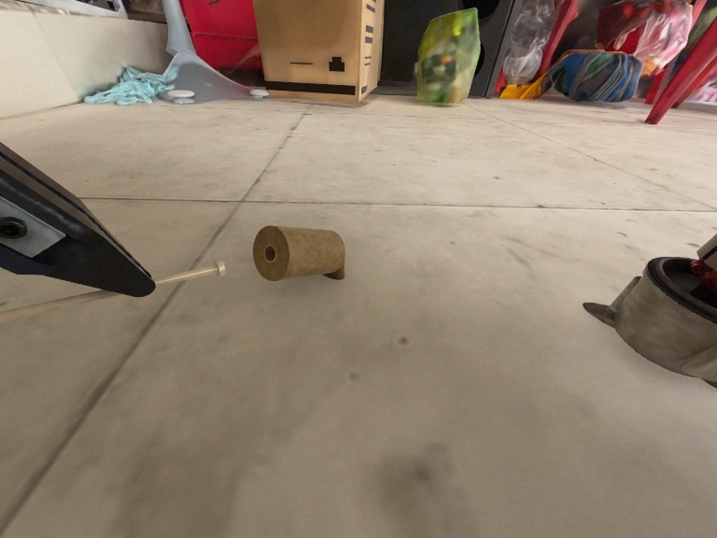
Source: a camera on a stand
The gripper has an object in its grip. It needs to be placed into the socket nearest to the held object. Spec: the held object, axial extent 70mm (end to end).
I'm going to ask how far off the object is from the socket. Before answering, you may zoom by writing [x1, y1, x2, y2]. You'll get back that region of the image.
[140, 170, 330, 360]
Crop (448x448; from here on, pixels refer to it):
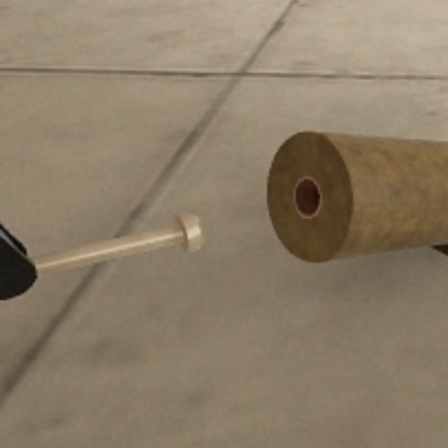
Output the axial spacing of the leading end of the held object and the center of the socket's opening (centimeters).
2.29 cm
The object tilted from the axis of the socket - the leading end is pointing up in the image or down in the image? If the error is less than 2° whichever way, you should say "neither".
up
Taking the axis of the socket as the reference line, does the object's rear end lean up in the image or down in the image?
down
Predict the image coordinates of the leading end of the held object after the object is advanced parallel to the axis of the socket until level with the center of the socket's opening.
(291, 222)
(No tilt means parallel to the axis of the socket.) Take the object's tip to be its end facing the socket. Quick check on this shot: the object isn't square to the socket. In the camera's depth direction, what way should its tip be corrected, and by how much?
Away from the camera, 13.2°
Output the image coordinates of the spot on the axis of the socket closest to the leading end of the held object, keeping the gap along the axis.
(214, 201)
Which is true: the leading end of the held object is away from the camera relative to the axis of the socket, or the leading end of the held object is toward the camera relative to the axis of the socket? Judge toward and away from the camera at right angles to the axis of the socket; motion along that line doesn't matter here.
away
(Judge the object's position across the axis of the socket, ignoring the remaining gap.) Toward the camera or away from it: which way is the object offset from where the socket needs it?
Away
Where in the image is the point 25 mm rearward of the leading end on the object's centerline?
(53, 262)
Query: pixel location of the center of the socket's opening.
(307, 197)
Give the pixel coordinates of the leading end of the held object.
(199, 229)
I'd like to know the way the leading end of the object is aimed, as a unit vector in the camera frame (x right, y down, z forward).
[0.69, -0.24, 0.68]
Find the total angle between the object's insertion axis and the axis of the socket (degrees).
16.1°
